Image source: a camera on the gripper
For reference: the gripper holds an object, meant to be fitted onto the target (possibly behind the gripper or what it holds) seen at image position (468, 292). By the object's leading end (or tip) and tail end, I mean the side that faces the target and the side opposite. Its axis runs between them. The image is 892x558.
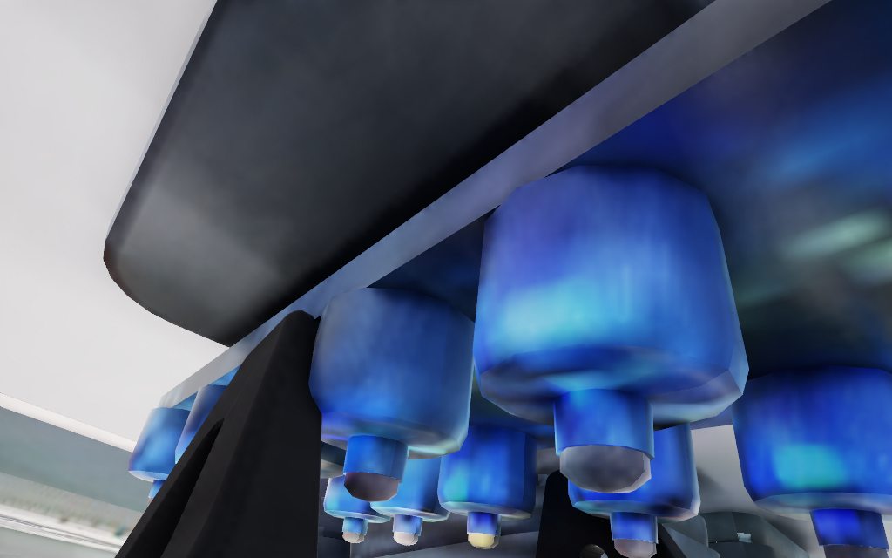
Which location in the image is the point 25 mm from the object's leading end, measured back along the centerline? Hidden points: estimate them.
(452, 524)
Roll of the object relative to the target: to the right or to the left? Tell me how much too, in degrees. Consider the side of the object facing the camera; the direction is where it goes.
0°
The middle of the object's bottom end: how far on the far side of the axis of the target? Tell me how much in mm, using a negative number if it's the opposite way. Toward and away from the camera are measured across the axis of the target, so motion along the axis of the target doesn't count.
-0.2
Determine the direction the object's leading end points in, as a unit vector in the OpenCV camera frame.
[0.12, -0.85, 0.52]
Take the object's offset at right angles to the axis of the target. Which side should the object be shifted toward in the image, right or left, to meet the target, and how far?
Left, 0.6 mm
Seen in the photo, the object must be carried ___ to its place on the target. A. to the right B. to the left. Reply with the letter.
B
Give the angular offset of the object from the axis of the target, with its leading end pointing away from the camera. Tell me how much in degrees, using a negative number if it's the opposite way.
-9
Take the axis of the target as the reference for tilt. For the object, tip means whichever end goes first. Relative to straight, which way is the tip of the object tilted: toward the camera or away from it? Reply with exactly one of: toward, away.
toward
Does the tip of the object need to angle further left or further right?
Further left
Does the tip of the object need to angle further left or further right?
Further left
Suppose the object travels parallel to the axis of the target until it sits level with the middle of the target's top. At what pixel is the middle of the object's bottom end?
(471, 291)
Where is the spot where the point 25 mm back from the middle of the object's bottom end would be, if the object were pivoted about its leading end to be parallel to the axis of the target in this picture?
(461, 520)
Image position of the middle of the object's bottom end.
(468, 364)
